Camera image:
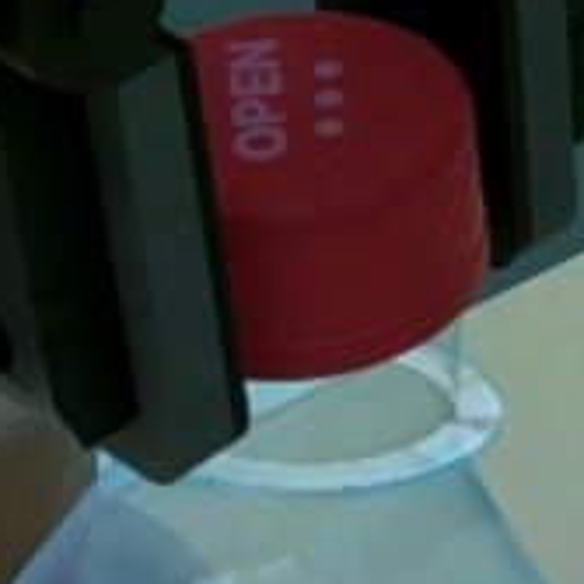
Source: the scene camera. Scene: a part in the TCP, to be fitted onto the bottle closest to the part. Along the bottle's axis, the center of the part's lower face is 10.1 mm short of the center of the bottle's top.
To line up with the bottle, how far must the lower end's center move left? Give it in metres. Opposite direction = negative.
-0.0002
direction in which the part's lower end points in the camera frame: [-0.01, 0.82, 0.57]
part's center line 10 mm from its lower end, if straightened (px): (307, 145)
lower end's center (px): (301, 264)
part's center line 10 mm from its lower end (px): (289, 160)

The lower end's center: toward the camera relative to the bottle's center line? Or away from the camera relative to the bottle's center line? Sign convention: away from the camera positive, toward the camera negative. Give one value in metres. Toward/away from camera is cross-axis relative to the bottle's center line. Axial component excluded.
0.0016

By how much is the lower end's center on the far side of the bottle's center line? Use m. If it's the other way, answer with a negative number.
0.0016
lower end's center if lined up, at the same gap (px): (303, 273)
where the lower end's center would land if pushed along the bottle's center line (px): (296, 382)

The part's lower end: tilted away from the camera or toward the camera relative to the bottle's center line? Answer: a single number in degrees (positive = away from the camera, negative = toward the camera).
13

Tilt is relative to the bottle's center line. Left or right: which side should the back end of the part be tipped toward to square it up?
Right

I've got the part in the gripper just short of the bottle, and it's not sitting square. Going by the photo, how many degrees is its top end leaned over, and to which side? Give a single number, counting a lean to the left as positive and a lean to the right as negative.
7°
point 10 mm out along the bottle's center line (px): (303, 274)
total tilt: 15°
